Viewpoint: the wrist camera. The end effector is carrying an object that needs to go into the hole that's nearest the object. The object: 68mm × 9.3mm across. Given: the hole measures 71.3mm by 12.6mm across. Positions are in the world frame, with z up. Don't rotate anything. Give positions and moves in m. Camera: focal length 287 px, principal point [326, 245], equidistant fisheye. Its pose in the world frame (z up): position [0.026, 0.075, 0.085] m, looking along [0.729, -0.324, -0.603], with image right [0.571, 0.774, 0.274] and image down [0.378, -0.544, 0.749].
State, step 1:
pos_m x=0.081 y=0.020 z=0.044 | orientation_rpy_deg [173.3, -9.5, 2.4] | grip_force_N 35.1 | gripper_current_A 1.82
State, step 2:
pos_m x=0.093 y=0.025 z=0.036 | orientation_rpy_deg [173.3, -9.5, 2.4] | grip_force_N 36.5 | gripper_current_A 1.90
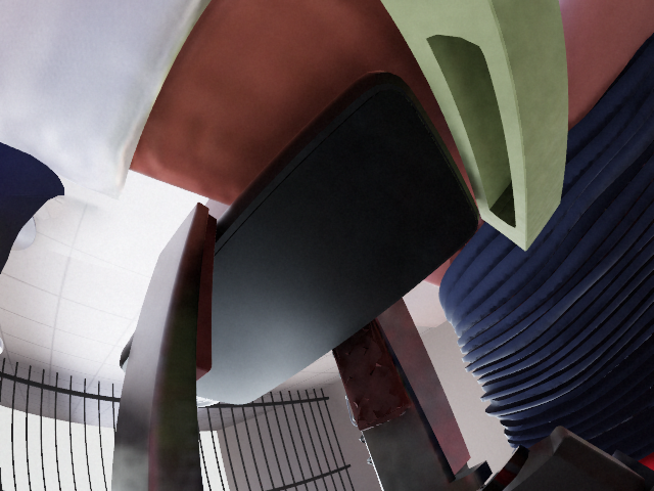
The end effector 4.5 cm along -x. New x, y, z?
x=0.048 y=0.025 z=0.036
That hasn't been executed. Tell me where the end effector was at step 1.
x=0.081 y=0.020 z=0.044
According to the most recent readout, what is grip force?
36.5 N
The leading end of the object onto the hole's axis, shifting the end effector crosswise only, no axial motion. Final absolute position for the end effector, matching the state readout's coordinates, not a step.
x=0.089 y=0.029 z=0.049
